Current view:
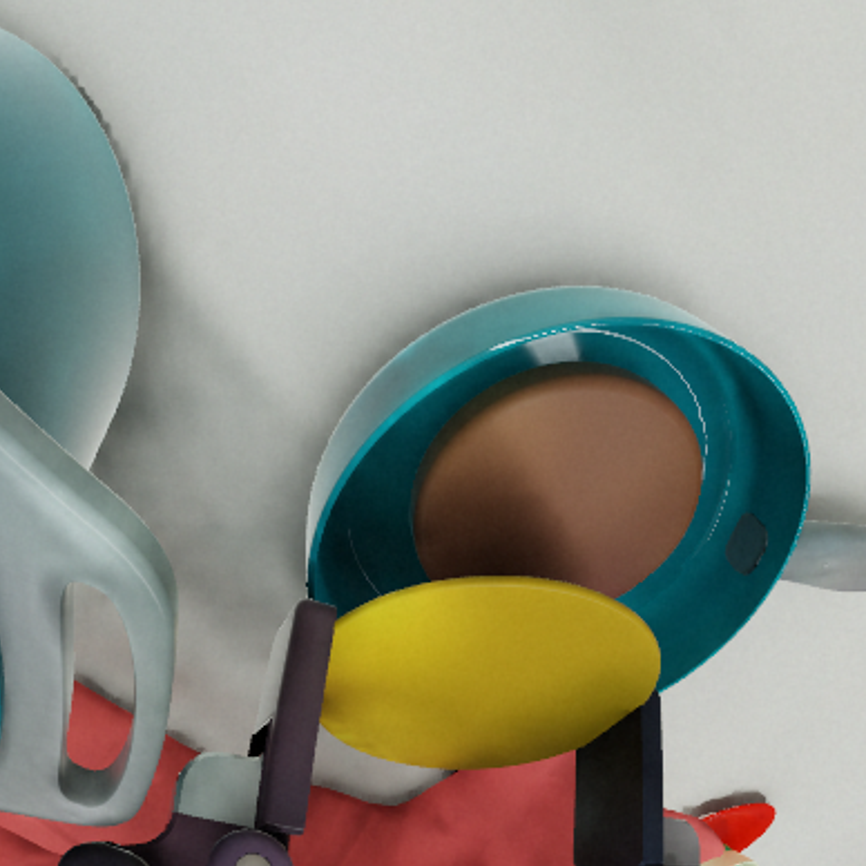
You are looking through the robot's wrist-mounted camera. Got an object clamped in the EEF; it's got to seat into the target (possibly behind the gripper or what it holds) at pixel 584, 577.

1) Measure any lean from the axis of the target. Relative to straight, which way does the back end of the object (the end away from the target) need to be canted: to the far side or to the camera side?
Camera side

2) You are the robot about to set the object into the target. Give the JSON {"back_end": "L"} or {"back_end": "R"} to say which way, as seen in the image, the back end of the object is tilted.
{"back_end": "L"}

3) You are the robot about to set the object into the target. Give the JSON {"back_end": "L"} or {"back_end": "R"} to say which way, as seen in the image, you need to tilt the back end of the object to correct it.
{"back_end": "R"}

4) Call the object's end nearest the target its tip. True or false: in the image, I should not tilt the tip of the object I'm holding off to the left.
False

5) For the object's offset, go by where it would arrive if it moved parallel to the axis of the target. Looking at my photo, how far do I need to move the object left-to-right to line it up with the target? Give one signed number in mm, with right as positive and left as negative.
+27.0 mm

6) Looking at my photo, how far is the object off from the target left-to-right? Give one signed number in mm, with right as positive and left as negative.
-27.0 mm
